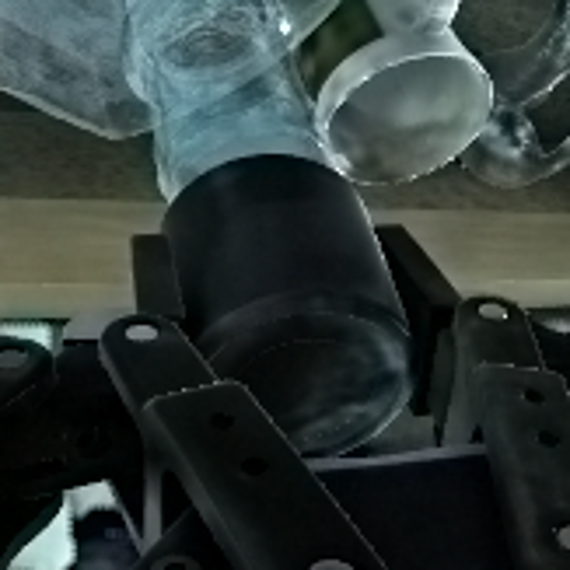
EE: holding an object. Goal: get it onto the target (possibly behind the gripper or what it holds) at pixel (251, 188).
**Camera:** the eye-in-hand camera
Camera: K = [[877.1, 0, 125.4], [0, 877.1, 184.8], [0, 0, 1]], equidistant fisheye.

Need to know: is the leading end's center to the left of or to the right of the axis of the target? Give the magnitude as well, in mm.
1 mm left
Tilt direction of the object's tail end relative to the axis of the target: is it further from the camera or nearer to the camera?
nearer
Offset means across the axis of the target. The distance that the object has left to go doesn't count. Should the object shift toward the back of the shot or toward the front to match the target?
Toward the front
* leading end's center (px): [263, 241]
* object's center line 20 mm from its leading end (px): [280, 306]
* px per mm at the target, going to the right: 4.9
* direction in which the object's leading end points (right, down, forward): [-0.03, -0.54, 0.84]
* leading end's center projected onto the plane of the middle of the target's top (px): [251, 198]
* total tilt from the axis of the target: 18.7°
